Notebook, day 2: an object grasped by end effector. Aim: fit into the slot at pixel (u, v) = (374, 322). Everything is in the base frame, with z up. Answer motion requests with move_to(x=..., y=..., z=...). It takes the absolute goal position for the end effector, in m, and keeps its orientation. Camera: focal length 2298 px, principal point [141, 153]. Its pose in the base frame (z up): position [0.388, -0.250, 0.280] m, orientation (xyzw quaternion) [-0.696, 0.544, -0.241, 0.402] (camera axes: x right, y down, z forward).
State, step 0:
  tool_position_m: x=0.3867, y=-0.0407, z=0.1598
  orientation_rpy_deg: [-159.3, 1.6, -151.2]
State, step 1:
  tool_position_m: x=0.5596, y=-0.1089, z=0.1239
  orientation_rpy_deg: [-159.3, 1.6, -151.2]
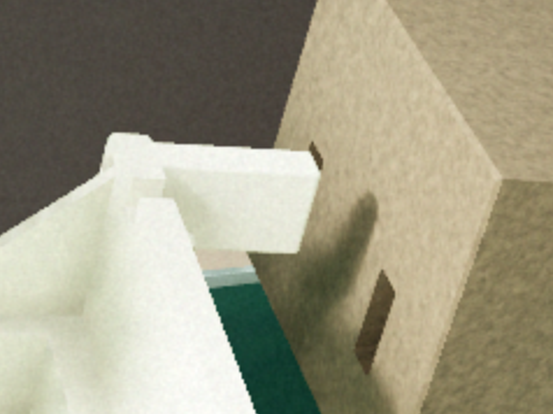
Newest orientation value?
[-159.3, 1.6, -151.2]

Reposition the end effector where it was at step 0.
move_to(x=0.3867, y=-0.0407, z=0.1598)
